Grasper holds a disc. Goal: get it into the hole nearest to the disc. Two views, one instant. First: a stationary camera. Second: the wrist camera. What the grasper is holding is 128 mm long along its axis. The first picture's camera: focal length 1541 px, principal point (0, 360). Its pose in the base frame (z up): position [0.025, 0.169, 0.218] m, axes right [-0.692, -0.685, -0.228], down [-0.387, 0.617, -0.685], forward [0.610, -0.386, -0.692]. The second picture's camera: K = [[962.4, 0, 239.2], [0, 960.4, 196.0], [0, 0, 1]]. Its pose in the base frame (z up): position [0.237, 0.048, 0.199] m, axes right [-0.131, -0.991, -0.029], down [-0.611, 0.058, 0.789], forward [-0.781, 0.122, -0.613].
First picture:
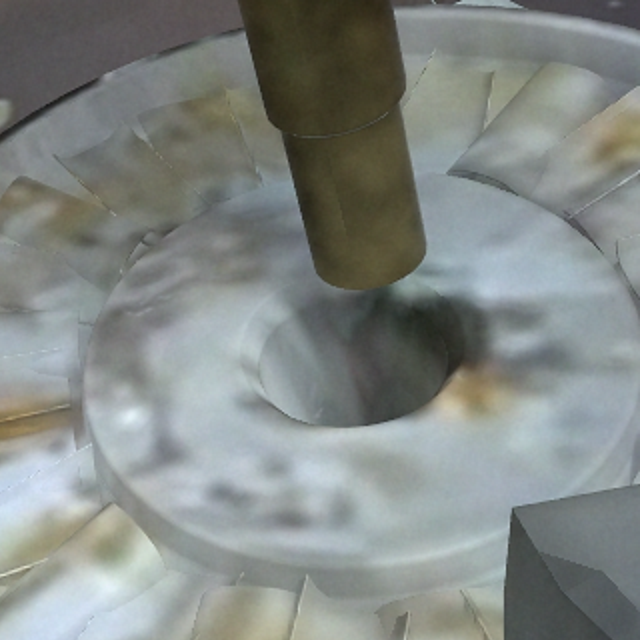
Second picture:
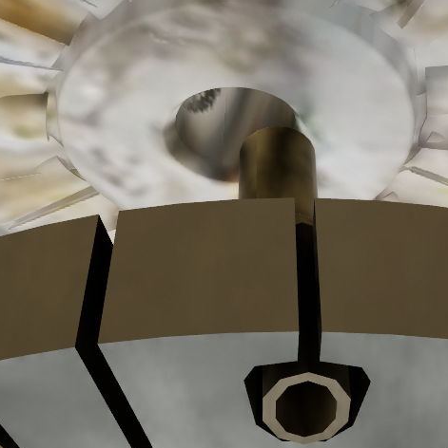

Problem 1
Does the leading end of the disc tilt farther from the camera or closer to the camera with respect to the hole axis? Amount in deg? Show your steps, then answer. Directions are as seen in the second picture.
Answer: If it were straight, the disc would be seen about 50° from end-on
It's seen about 40° from end-on
Its back end leans 50 - 40 = 10° closer to the camera, so its leading end points farther from the camera
Answer: Farther, 10°
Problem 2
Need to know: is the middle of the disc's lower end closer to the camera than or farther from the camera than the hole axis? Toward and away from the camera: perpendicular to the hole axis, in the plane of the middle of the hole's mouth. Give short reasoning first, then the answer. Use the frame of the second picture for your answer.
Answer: The second picture: leading end at (277, 154), hole at (235, 137)
The first picture: leading end at (370, 256), hole at (349, 343)
Let g be the gap along the axis, d the offset away from the second picture's camera, and s the offset to the right in the second picture
s ≈ 7.5 mm
In the second picture it looks 2.6 mm out along the axis: 0.75 g + 0.66 d - 0.02 s = 2.6
In the first picture it looks 9.9 mm out along the axis: 0.7 g - 0.53 d + 0.48 s = 9.9
Solving: g = 6.5 mm, d = -3.3 mm
Answer: Closer
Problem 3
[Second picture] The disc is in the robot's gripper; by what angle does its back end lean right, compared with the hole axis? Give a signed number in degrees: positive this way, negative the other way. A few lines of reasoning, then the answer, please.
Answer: Leading end at (277, 154)
50 mm back along its center line: (280, 393)
If it were straight, that would be at (275, 423)
The difference has a component of 3.4 px right
At about 7.22 px/mm, that's 3.4 / 7.22 = 0.5 mm
Its back end leans asin(0.5 / 50) = 1° that way, so its leading end points left
Answer: 1
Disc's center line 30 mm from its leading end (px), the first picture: (321, 32)
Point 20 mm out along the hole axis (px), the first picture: (336, 216)
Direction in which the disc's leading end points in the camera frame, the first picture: [0.31, 0.76, 0.57]
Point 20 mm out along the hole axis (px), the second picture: (231, 227)
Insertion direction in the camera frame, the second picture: [0.03, -0.79, 0.61]
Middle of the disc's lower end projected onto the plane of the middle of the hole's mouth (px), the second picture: (277, 126)
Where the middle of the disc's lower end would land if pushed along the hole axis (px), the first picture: (373, 296)
